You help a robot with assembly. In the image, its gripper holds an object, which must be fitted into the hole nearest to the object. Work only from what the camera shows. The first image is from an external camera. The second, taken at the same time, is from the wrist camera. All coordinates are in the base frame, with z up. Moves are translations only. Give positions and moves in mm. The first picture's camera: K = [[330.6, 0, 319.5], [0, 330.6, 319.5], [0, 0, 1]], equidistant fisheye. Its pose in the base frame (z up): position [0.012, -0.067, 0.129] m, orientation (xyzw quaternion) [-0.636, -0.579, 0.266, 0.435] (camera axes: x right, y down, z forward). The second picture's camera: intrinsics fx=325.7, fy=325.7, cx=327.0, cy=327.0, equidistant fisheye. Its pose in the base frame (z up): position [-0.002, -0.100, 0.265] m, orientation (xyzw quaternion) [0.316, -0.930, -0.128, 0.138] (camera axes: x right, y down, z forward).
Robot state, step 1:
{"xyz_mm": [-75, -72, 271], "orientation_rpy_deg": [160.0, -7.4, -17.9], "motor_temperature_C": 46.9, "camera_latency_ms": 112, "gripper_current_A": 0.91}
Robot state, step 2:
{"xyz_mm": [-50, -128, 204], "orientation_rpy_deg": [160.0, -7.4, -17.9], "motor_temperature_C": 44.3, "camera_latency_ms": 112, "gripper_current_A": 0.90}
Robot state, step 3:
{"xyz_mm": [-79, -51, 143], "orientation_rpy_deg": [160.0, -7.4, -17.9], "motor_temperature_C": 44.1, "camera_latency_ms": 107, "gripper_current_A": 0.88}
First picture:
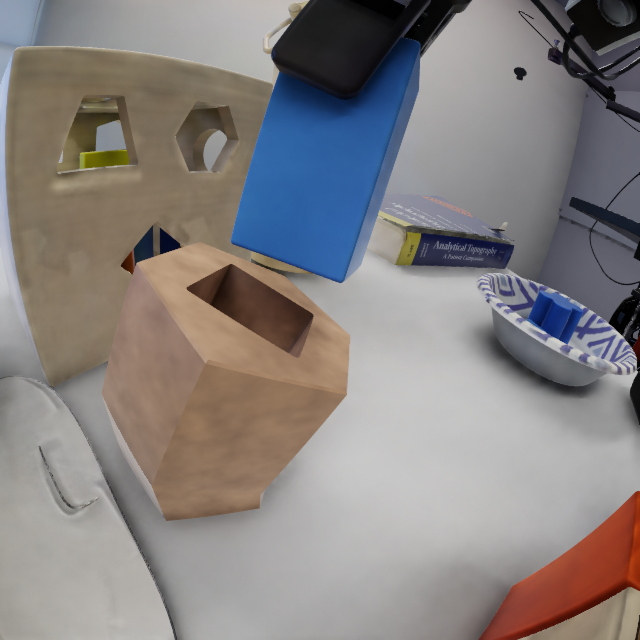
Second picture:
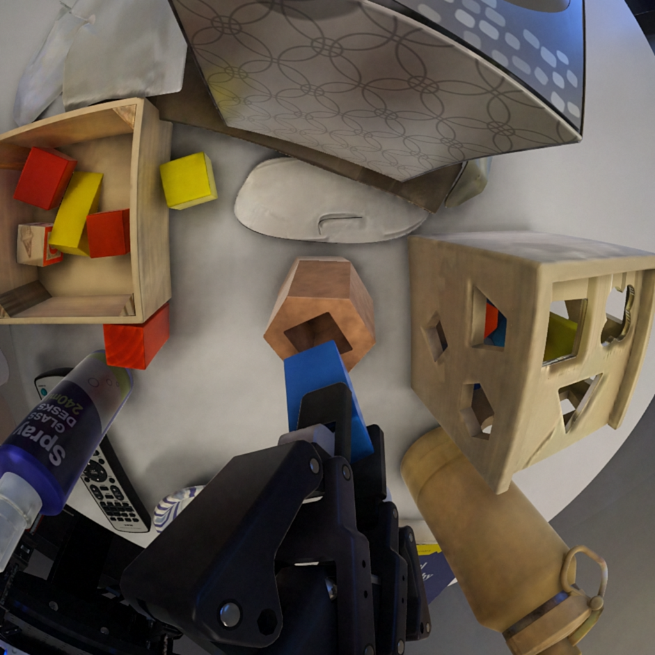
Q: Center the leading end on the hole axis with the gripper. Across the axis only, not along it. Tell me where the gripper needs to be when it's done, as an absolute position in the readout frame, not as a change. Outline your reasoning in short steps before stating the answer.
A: Now at [-79, -51, 143]
Move by [6, -5, 2]
x: -79 + 6 = -73
y: -51 - 5 = -56
z: 143 + 2 = 145
So: [-73, -56, 145]
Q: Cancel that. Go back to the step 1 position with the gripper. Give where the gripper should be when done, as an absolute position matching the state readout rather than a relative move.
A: [-75, -72, 271]
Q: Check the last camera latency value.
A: 107 ms
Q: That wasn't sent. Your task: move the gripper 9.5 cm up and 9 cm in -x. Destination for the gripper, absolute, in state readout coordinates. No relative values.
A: [-169, -51, 238]
